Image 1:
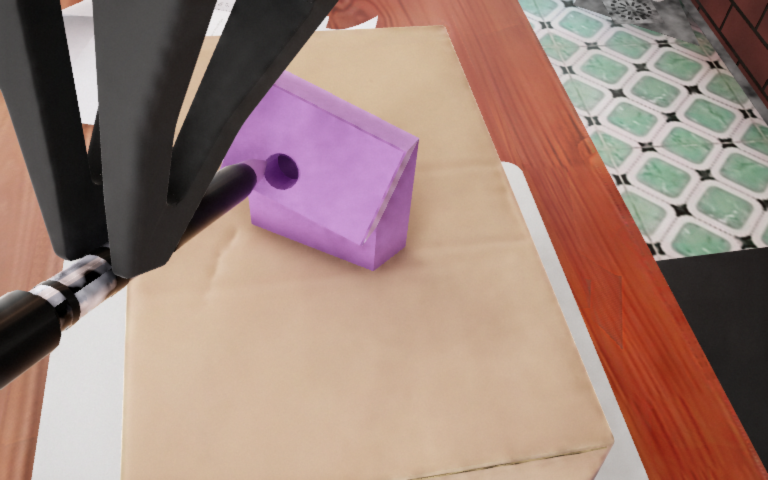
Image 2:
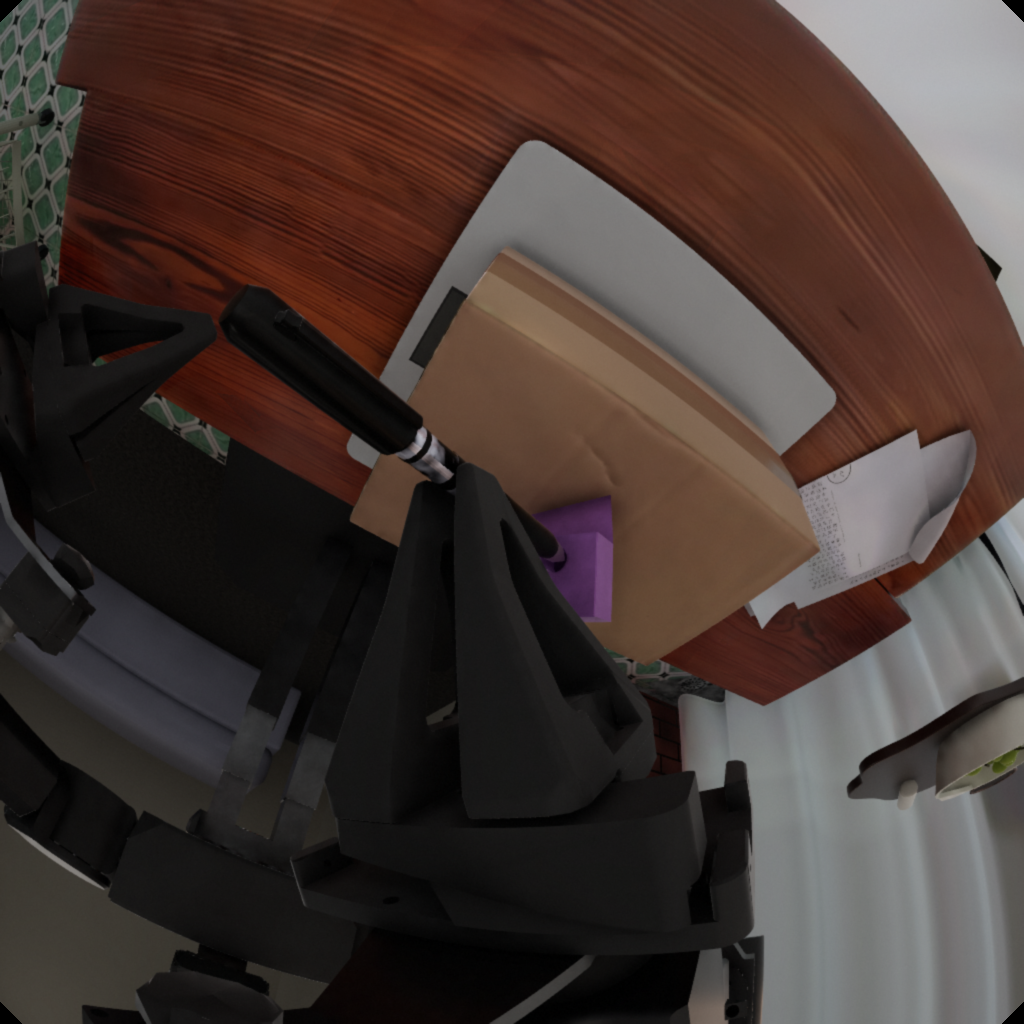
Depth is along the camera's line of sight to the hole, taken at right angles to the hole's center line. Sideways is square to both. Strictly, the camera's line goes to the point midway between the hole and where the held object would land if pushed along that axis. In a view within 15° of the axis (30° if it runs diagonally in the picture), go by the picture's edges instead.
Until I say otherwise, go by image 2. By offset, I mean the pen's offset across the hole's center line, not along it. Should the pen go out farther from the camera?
Yes
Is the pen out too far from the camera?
No
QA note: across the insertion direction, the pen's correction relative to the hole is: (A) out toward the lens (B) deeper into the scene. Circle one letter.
B
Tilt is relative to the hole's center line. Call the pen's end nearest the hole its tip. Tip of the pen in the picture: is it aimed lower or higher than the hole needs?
lower
